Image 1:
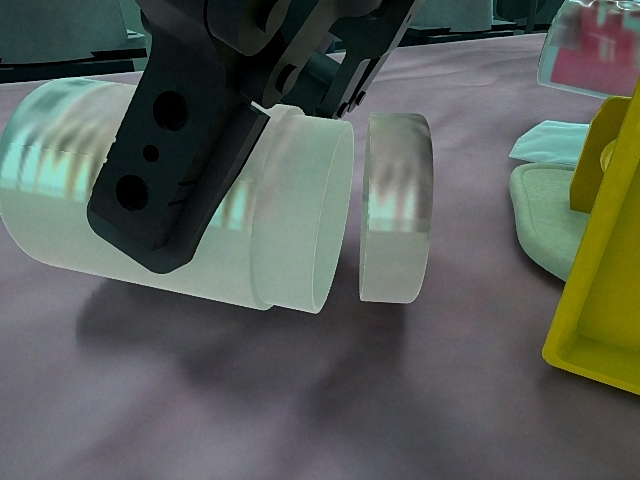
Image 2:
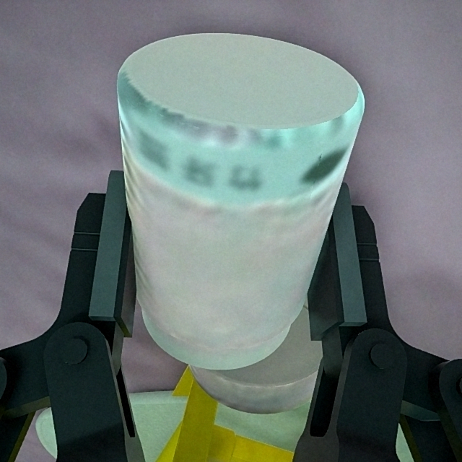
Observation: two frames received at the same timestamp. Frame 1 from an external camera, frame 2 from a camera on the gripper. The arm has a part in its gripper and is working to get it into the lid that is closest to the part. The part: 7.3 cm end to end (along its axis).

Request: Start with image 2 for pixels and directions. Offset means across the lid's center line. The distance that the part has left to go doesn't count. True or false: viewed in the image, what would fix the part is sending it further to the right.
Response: True
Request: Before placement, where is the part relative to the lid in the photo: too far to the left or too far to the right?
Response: It's too far to the left.
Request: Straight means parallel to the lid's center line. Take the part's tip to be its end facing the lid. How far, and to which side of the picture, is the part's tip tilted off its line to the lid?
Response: 8° to the left
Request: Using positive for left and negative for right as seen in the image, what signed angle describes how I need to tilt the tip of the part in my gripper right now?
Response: -8°
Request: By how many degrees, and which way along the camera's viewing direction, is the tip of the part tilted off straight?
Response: 6° away from the camera
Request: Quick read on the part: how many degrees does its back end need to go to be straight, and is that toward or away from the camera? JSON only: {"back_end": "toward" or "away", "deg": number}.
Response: {"back_end": "away", "deg": 6}
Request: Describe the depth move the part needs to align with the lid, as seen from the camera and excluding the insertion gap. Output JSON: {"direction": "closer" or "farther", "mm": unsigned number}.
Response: {"direction": "closer", "mm": 0.8}
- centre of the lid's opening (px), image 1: (364, 208)
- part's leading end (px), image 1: (335, 219)
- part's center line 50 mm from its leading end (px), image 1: (149, 187)
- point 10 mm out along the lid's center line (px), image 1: (327, 206)
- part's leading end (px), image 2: (217, 303)
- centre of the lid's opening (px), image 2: (260, 319)
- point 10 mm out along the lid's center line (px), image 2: (260, 296)
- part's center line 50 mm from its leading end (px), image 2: (232, 167)
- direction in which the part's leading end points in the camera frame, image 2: [-0.09, 0.75, 0.66]
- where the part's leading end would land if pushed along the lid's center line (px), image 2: (219, 319)
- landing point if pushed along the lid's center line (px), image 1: (365, 220)
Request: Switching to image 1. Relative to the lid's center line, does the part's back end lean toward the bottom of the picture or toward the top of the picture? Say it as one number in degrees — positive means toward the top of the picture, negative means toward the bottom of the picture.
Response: 7
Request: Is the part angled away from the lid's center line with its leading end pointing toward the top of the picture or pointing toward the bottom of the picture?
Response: down
